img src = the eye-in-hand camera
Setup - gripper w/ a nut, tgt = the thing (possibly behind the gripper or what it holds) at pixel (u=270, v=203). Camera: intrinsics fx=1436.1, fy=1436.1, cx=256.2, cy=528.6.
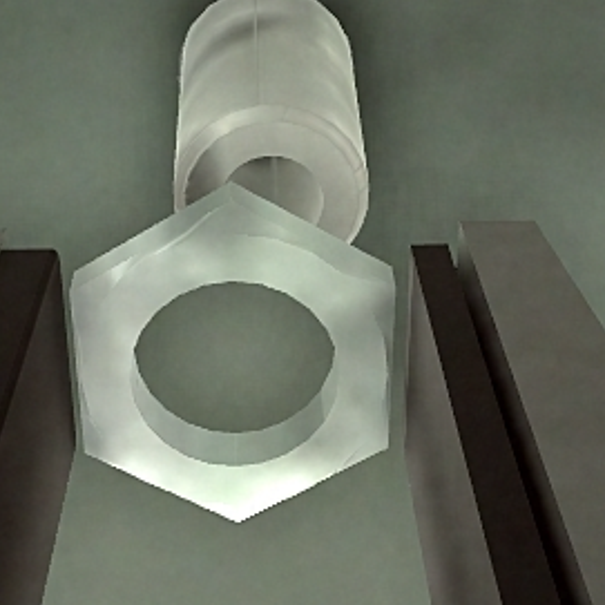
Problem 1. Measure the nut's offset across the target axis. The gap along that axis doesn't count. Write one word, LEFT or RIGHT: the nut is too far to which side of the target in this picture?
LEFT
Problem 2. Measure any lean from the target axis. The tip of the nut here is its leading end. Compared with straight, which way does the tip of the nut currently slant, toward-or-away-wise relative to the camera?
Away from the camera
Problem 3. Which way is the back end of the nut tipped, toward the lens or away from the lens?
Toward the lens
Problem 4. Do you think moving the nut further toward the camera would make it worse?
No
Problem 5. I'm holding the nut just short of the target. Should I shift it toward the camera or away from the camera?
I should shift it toward the camera.
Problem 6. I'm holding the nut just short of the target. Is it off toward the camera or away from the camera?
It's off away from the camera.
